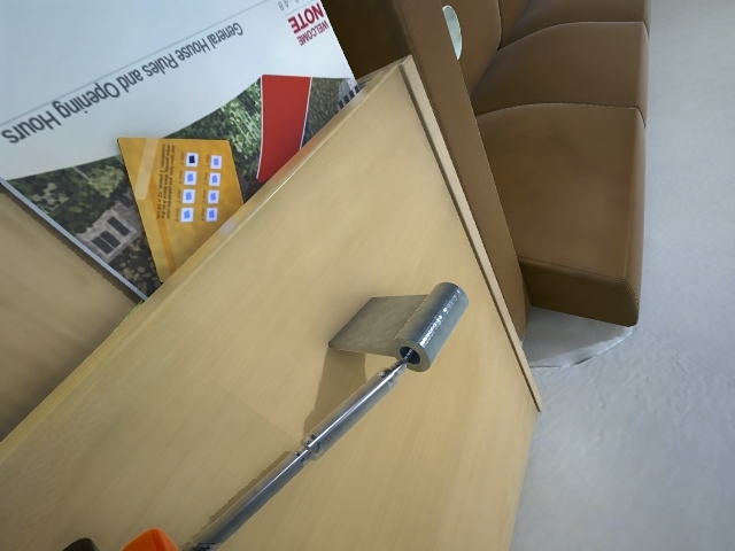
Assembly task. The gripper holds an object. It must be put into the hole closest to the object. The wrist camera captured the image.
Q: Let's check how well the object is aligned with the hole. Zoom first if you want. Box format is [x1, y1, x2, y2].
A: [330, 300, 450, 420]
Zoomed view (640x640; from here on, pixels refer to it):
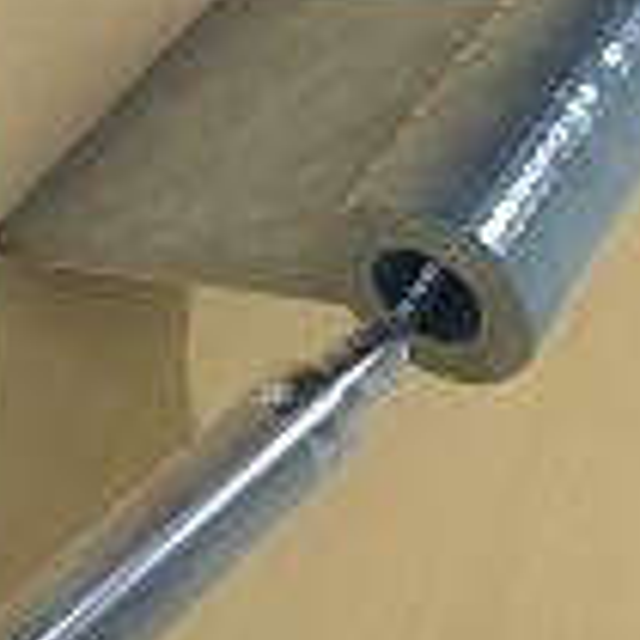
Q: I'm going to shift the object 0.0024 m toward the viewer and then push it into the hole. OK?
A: No. That move goes the wrong way. Tilt the object's rear end 10.3° to the right, pivoting on its leading end. Move the object 0.0024 m away from the viewer. Then push it straight in.
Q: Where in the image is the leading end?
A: (410, 322)
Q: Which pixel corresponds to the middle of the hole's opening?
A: (426, 296)
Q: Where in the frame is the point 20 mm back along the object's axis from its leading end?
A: (253, 466)
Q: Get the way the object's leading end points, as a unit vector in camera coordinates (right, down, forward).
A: [0.69, -0.44, 0.57]
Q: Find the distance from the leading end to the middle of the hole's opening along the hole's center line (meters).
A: 0.0049
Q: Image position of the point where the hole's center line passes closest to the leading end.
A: (399, 334)
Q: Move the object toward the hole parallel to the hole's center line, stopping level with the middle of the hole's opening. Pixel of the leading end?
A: (437, 284)
